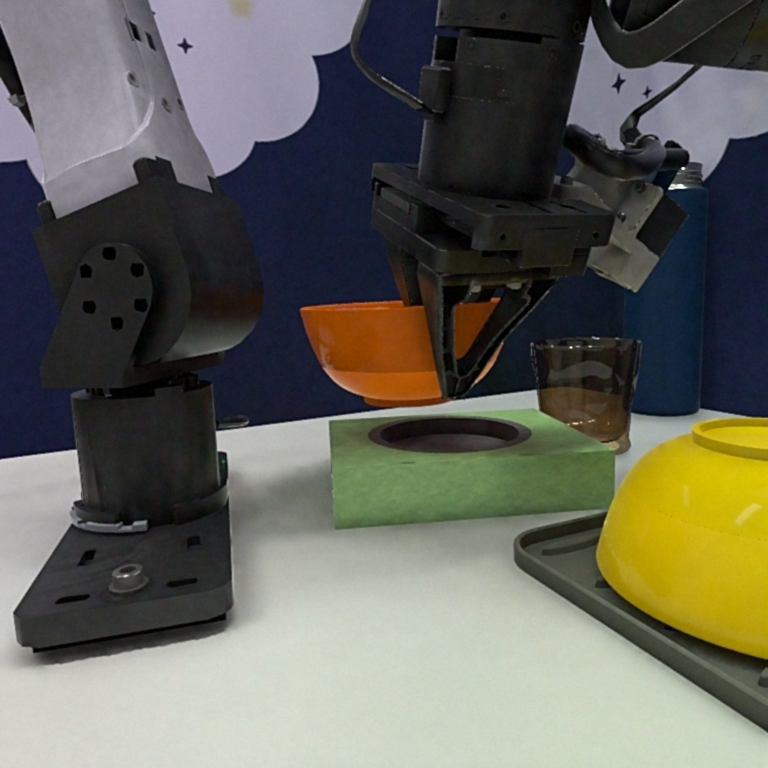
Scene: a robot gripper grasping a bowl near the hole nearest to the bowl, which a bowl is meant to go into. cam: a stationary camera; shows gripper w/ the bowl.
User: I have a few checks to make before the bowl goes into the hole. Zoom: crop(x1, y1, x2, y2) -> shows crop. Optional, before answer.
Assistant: crop(220, 230, 600, 610)
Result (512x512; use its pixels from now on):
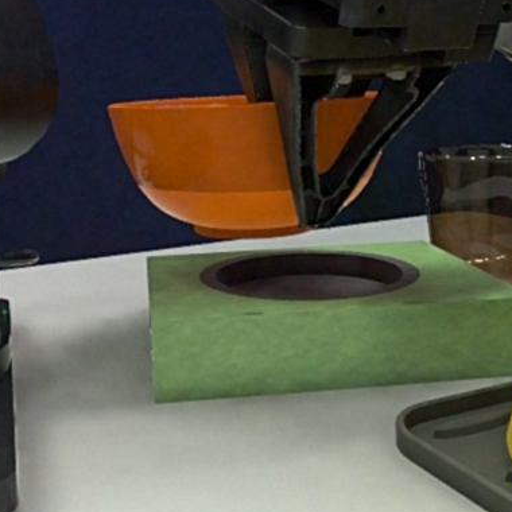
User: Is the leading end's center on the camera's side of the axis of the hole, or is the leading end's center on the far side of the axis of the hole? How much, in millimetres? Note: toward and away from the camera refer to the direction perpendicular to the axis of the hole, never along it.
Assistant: Unclear from this view: probably between 19 mm to the camera's side and 7 mm to the camera's side. A closer look or another angle would help.
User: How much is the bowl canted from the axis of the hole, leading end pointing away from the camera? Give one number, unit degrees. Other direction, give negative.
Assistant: 0.8
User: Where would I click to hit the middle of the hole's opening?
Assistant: (308,271)
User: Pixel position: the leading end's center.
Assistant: (255,226)
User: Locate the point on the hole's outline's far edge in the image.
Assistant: (305,252)
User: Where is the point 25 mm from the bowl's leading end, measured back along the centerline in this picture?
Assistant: (253,168)
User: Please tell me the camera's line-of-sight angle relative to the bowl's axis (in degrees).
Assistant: 79.3
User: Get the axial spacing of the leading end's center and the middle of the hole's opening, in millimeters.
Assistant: 23
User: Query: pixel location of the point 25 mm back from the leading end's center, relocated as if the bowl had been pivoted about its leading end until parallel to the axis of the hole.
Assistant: (253,168)
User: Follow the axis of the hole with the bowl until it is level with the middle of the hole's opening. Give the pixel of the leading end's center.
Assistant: (257,279)
